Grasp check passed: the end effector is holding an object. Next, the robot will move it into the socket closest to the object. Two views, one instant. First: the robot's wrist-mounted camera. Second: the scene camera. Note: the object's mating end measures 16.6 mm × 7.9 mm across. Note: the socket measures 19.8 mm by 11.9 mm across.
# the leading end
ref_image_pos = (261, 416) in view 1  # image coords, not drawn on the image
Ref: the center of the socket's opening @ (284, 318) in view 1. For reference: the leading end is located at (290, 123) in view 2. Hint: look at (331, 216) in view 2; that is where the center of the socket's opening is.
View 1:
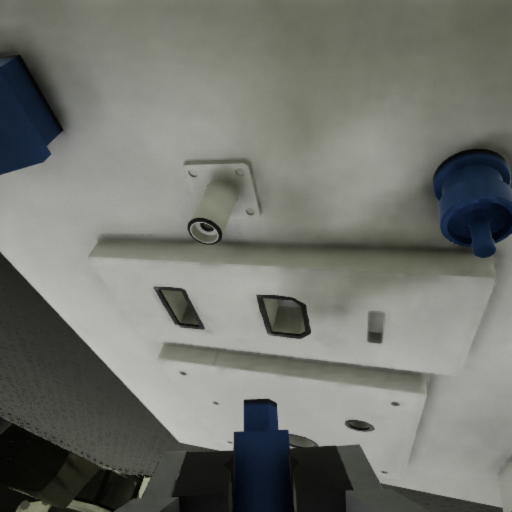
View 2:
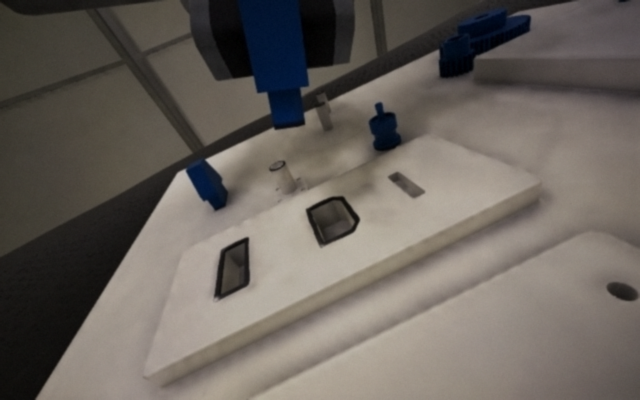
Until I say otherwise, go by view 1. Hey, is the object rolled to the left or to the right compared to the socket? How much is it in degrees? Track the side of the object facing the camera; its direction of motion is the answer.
Right, 8°
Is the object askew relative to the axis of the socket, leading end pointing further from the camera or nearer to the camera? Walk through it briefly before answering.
If it were straight, the object would be seen about 71° from end-on
It's seen about 62° from end-on
Its rear end leans 71 - 62 = 9° nearer to the camera, so its leading end points further from the camera
So: Further
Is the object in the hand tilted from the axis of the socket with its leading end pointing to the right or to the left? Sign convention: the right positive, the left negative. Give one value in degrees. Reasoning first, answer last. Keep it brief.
Leading end at (261, 416)
10 mm back along its center line: (262, 457)
If it were straight, that would be at (251, 458)
The difference has a component of 10.1 px to the right
At about 4.28 px/mm, that's 10.1 / 4.28 = 2.4 mm
Its rear end leans asin(2.4 / 10) = 14° that way, so its leading end points to the left
So: -14
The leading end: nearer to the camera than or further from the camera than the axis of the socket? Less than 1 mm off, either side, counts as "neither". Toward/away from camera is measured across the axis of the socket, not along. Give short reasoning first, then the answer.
View 1: leading end at (261, 416), socket at (284, 318)
View 2: leading end at (290, 123), socket at (331, 216)
Let g be the gap along the axis, d the offset away from view 1's camera, and s the offset to the right in view 1
s ≈ -0.6 mm
In view 1 it looks 25.4 mm out along the axis: 0.84 g + 0.54 d = 25.4
In view 2 it looks 28.8 mm out along the axis: 0.79 g - 0.6 d - 0.13 s = 28.8
Solving: g = 33.0 mm, d = -4.4 mm
So: Nearer
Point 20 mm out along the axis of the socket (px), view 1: (272, 377)
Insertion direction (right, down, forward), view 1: [0.23, -0.73, 0.64]
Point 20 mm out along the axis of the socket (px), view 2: (309, 168)
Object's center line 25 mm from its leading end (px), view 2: (272, 15)
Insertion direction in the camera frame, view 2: [0.35, 0.76, 0.54]
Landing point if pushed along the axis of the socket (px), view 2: (329, 209)
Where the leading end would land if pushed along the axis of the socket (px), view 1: (284, 310)
